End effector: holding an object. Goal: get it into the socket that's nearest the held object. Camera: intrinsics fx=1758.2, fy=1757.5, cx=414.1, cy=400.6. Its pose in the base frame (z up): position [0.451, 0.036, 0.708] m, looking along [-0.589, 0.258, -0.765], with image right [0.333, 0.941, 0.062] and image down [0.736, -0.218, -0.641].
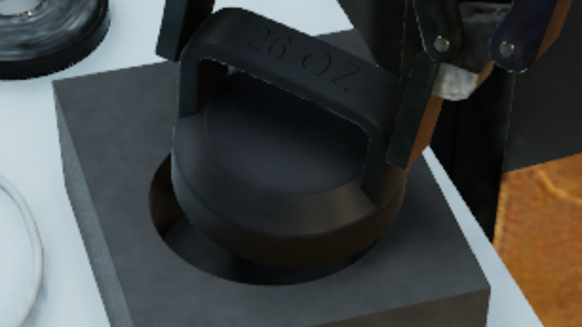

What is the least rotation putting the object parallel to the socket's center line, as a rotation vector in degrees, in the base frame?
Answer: [1, -8, 0]

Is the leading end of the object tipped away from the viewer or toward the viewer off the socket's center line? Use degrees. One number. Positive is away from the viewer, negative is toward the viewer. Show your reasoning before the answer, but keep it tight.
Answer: If it were straight, the object would be seen about 47° from end-on
It's seen about 40° from end-on
Its top leans 47 - 40 = 7° toward the viewer, so its leading end points away from the viewer
Answer: 7

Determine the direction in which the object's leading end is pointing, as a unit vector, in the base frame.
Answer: [-0.14, -0.01, -0.99]

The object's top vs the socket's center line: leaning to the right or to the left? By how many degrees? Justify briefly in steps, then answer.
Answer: Leading end at (289, 175)
50 mm back along its center line: (299, 68)
If it were straight, that would be at (290, 53)
The difference has a component of 8.9 px to the right
At about 3.32 px/mm, that's 8.9 / 3.32 = 2.7 mm
Its top leans asin(2.7 / 50) = 3° that way, so its leading end points to the left
Answer: 3° right

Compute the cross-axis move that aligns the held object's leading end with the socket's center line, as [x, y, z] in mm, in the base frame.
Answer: [-1.4, -5.9, 0.0]
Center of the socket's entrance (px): (270, 198)
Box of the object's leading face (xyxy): [171, 87, 404, 268]
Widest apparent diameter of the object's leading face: 233 px
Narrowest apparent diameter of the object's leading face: 179 px
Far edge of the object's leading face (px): (289, 87)
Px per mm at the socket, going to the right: 3.0
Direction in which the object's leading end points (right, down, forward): [-0.12, 0.54, 0.84]

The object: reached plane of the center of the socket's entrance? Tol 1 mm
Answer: No
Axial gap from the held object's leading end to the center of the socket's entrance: 10.2 mm
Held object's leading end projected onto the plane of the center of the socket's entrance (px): (288, 197)
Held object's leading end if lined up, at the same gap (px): (270, 175)
